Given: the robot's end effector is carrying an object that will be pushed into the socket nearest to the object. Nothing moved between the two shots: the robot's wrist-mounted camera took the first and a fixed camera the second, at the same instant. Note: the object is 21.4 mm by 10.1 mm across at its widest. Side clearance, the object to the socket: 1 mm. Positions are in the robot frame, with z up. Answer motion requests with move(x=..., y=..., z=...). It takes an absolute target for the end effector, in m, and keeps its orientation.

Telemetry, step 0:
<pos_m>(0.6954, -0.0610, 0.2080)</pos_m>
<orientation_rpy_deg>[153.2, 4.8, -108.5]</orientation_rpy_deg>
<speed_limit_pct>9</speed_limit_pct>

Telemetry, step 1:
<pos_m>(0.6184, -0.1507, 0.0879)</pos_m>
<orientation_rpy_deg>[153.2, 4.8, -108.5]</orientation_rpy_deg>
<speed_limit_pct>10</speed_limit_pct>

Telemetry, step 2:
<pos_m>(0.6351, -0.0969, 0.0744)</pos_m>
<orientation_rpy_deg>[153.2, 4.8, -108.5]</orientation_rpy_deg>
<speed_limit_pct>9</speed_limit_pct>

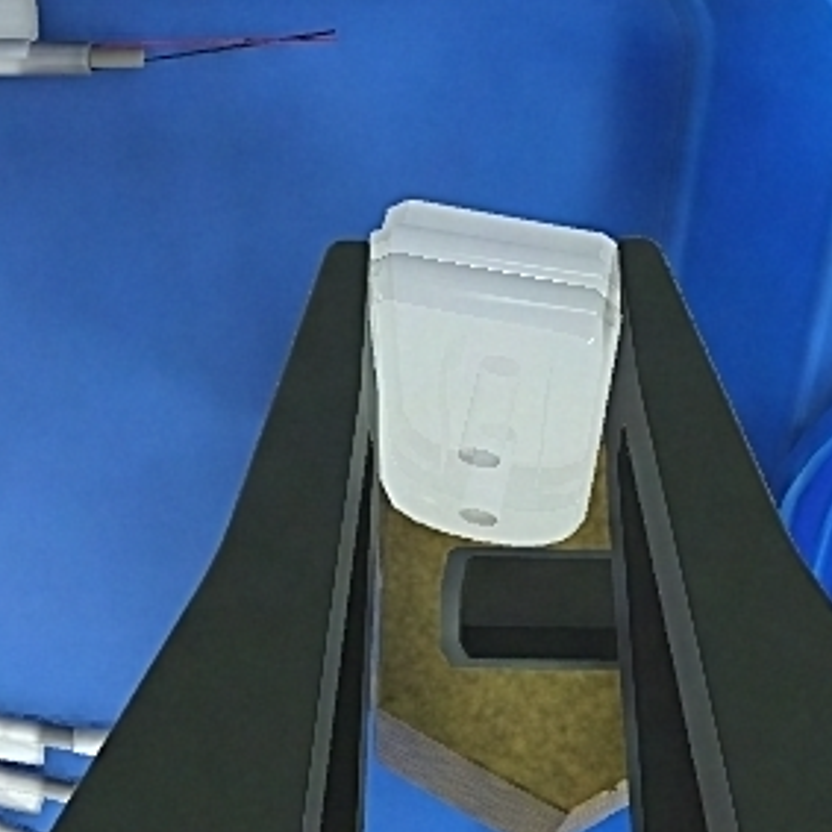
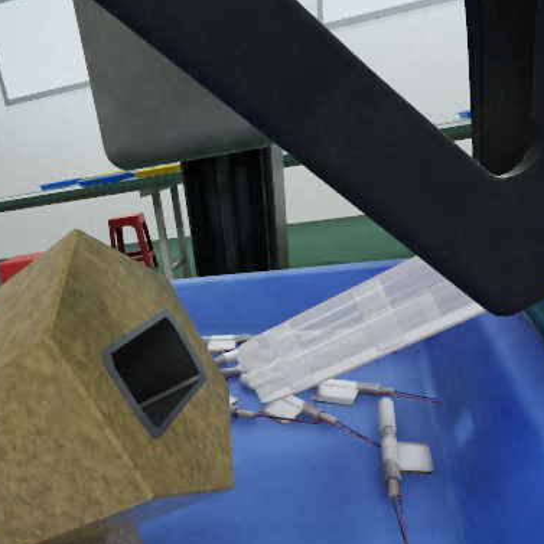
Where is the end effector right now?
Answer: (0.6351, -0.0969, 0.0744)
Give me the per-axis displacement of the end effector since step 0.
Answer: (-0.0603, -0.0359, -0.1336)
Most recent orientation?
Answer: [153.2, 4.8, -108.5]
